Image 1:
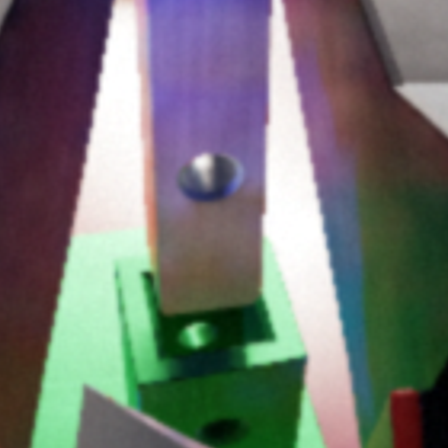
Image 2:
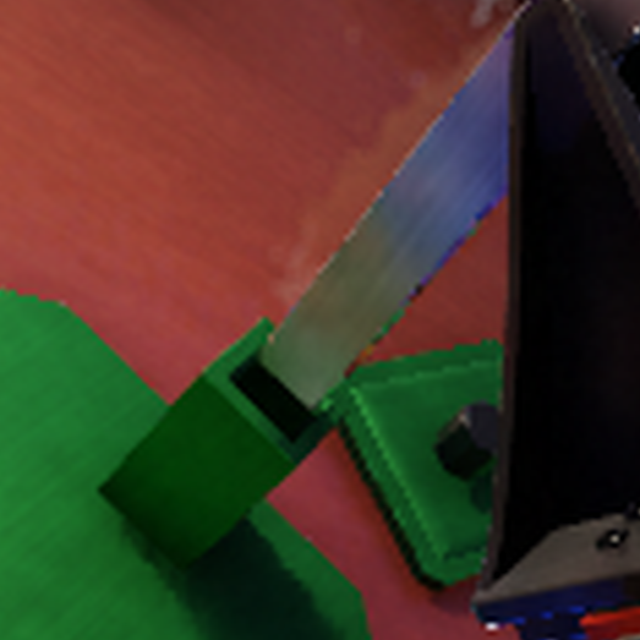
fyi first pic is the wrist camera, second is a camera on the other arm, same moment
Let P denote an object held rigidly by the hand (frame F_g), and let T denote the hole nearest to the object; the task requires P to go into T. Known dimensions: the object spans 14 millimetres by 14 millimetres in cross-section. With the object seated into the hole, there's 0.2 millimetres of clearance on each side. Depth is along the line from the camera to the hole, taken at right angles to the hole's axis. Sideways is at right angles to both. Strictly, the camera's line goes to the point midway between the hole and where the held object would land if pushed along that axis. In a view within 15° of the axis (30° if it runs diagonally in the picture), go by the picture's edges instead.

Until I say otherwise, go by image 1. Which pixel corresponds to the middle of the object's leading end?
(202, 279)
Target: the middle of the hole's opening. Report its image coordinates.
(206, 306)
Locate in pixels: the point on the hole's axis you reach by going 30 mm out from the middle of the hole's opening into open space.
(206, 172)
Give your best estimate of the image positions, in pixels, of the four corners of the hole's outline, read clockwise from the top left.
(145, 274), (248, 258), (272, 339), (161, 357)
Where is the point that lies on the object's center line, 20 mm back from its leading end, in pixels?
(201, 180)
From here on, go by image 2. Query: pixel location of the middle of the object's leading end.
(299, 371)
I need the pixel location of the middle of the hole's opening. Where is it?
(281, 389)
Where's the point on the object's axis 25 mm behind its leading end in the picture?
(370, 284)
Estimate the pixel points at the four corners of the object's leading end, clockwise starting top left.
(255, 361), (290, 332), (341, 380), (309, 411)
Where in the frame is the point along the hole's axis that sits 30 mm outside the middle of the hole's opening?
(371, 298)
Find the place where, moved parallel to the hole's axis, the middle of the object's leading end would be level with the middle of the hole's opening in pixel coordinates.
(280, 391)
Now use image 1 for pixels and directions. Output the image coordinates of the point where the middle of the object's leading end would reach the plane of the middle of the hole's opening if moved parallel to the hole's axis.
(202, 307)
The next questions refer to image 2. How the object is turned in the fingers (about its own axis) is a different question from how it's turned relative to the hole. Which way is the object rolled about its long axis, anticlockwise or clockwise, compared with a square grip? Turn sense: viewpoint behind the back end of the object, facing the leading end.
anticlockwise
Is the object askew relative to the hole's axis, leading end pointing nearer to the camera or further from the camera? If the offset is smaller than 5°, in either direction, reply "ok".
ok
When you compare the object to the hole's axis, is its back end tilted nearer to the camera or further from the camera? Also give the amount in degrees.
1° further
